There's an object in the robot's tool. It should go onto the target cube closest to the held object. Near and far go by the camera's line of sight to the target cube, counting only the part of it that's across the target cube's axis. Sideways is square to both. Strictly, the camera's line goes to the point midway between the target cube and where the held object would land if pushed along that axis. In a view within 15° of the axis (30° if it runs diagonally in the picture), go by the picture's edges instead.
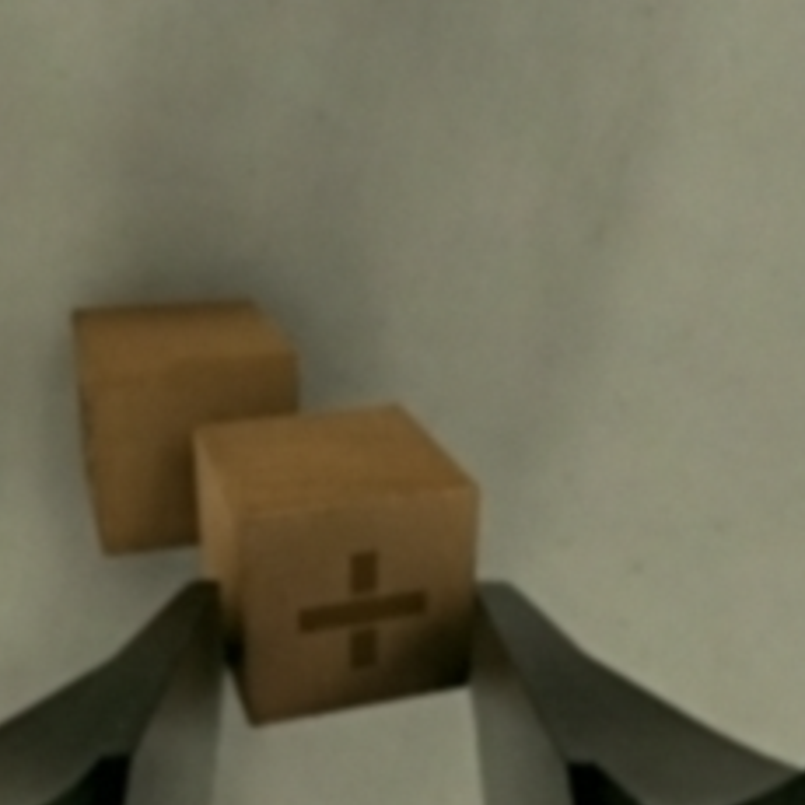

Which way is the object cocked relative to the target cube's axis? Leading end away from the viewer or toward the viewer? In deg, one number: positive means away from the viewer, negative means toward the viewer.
1
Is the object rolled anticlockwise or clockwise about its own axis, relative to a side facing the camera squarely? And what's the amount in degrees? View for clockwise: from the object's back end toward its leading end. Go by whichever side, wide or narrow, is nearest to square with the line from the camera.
26° clockwise
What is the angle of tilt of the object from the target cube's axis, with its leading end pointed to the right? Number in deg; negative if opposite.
0
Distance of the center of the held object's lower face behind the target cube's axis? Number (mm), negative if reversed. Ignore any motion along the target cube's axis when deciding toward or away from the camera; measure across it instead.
10.5
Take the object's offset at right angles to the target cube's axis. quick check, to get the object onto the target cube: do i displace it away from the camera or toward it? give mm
toward the camera, 10.5 mm
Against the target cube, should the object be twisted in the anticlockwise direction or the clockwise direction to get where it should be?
clockwise
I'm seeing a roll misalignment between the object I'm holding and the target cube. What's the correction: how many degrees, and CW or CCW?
2° CW
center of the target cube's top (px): [200, 457]
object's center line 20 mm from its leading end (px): [340, 572]
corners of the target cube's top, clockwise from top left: [87, 365], [301, 351], [300, 537], [102, 560]
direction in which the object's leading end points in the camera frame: [-0.30, -0.42, 0.86]
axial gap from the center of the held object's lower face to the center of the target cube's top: 8.7 mm
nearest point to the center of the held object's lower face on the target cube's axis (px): [212, 481]
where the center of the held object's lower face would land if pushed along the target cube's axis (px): [286, 483]
